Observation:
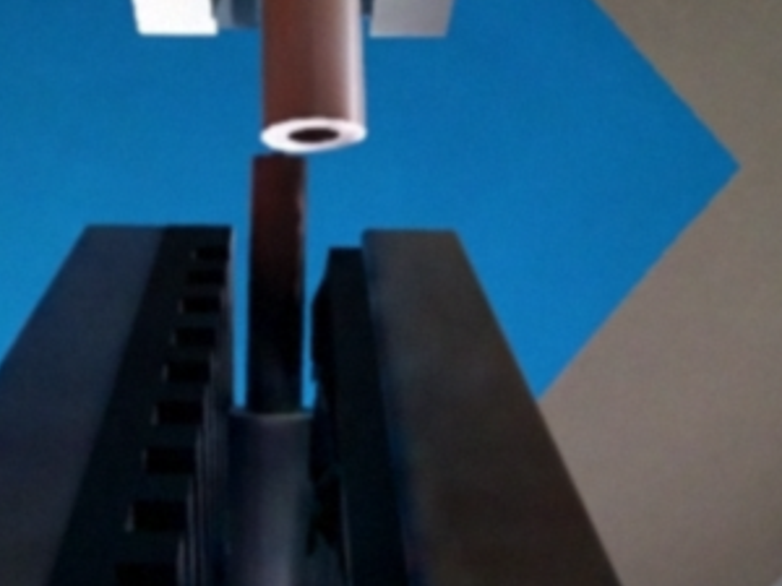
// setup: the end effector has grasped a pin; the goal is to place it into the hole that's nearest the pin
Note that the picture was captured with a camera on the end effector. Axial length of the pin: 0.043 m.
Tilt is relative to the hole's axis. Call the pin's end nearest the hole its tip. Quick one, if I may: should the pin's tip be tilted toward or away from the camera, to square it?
Away

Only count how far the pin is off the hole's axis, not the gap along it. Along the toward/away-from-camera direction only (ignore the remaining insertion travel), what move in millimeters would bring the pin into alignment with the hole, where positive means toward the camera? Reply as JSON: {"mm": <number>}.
{"mm": -6.1}

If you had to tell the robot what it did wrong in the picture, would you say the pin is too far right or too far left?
I'd say it's too far left.
